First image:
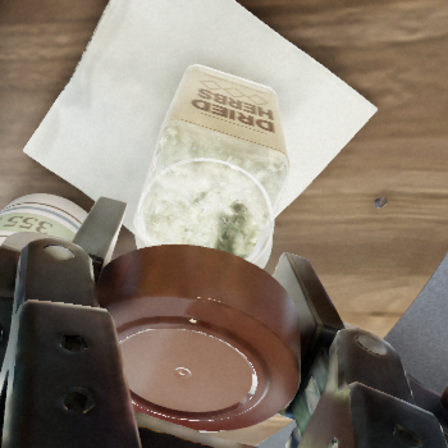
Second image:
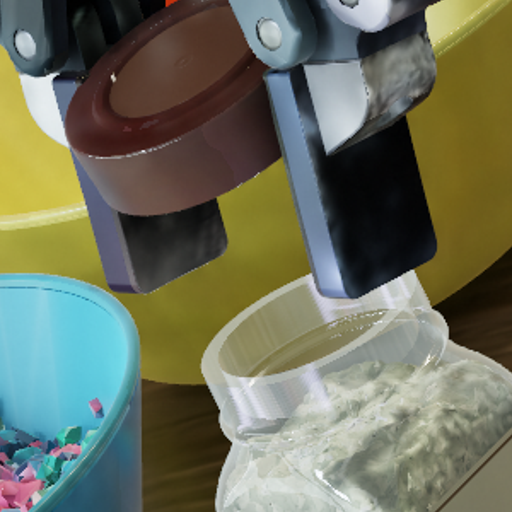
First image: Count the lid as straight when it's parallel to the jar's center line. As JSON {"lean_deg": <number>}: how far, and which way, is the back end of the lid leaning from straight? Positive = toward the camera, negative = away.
{"lean_deg": -10}

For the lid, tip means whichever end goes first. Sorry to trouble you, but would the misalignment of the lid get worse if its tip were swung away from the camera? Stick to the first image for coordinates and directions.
No

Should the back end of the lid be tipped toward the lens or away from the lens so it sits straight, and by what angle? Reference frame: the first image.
Toward the lens, 10°

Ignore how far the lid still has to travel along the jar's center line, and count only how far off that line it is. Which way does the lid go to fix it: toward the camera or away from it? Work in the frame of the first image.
Away from the camera, 3 mm.

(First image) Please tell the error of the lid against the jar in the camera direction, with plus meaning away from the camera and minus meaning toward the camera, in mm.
-3 mm

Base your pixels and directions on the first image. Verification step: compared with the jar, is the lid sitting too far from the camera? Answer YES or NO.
NO
